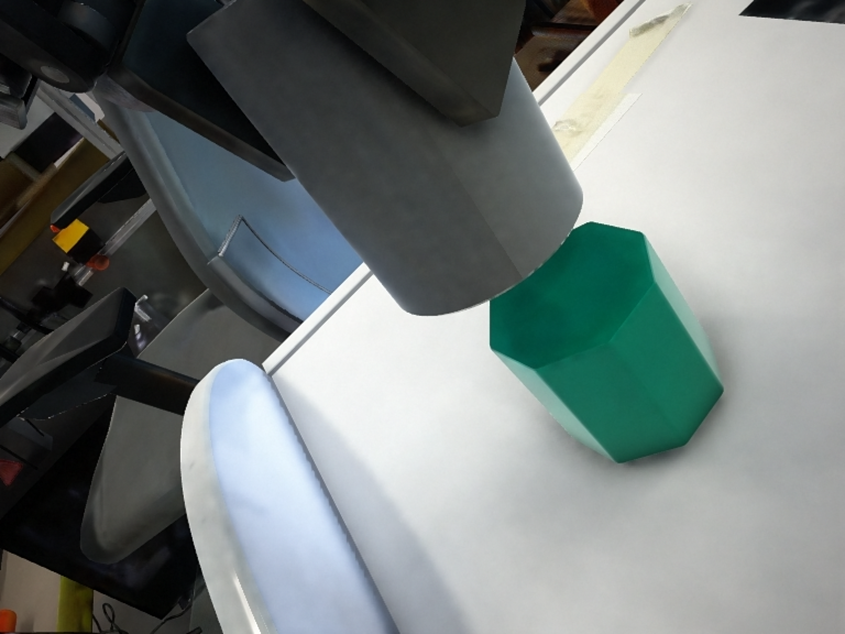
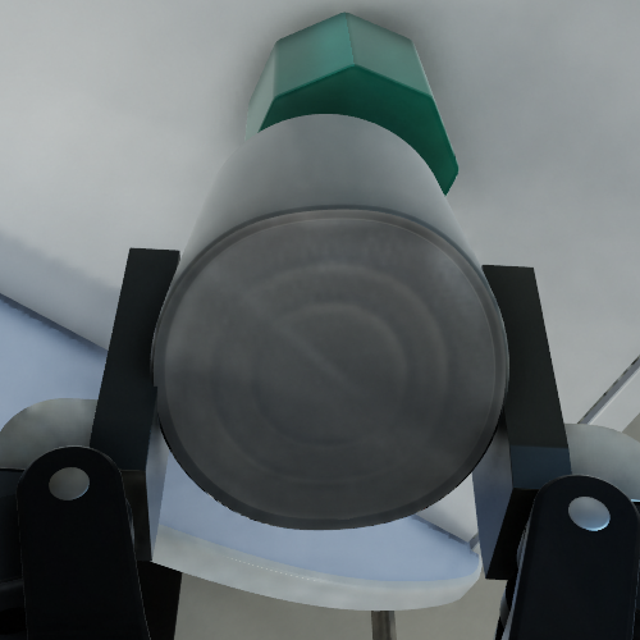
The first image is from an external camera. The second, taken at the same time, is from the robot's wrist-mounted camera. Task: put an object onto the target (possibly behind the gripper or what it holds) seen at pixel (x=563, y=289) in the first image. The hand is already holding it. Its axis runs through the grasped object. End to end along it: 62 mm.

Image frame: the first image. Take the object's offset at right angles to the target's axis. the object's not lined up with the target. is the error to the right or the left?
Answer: to the left
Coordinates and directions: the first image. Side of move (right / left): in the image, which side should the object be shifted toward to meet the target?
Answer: Right
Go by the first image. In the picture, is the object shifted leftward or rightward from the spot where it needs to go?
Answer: It's shifted leftward.
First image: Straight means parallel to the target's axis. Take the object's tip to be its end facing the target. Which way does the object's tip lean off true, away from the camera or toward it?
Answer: Toward
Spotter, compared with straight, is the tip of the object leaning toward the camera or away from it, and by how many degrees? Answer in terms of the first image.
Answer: Toward the camera, 7°
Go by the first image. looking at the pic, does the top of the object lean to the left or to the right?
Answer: right
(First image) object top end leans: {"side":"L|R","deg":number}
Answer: {"side":"R","deg":5}
